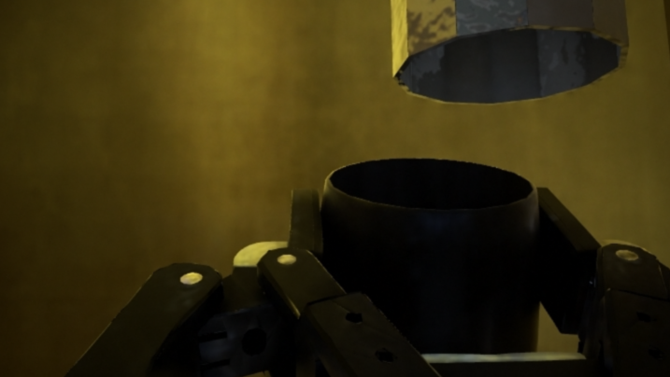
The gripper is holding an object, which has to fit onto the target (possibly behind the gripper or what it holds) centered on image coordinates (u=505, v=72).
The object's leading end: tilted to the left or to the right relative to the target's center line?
right

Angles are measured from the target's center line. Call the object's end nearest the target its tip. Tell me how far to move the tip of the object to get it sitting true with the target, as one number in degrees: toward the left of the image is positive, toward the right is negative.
6°

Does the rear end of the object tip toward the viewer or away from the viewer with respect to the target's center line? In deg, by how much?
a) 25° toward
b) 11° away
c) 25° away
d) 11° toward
c

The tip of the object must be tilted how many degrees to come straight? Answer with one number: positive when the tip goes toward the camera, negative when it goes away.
-25°

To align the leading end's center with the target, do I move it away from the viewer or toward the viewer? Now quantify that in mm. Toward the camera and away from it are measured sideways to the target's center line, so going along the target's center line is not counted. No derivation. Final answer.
13.7 mm toward

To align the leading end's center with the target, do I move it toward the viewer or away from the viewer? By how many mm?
13.7 mm toward

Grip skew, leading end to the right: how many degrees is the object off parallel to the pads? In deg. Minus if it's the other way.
0
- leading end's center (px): (428, 179)
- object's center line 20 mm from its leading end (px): (425, 254)
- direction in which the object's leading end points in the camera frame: [0.00, -0.97, -0.26]
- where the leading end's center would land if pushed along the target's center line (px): (425, 97)
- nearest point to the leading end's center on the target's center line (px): (511, 163)
